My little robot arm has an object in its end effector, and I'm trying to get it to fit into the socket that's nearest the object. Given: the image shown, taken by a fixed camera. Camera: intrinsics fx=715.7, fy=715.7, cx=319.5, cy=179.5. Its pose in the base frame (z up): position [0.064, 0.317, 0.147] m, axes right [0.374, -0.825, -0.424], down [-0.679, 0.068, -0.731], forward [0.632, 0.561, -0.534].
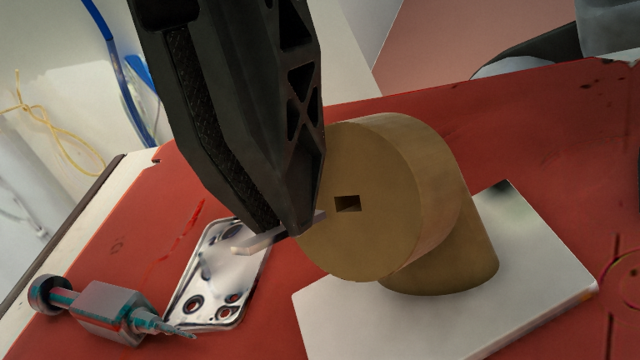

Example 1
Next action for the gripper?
Swing the object's rear end 2° toward the top of the picture and 5° toward the viewer, pivoting on its leading end. Then slide it straight in.

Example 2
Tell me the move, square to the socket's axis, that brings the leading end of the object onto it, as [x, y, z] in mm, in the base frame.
[-0.3, 0.3, -0.4]

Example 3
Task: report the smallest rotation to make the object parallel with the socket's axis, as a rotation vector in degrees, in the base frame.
[2, 4, 3]

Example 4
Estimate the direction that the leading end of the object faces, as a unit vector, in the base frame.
[0.87, -0.07, -0.49]

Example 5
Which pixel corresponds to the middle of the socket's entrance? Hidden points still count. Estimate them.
[347, 203]

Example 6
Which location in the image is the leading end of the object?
[320, 212]

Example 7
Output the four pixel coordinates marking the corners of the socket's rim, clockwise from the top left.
[333, 196], [359, 194], [361, 211], [336, 212]

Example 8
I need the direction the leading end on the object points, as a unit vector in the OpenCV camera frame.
[0.59, -0.24, 0.77]

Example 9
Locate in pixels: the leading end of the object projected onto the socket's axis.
[320, 214]

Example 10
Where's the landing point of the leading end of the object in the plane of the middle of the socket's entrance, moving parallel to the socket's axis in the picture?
[348, 201]
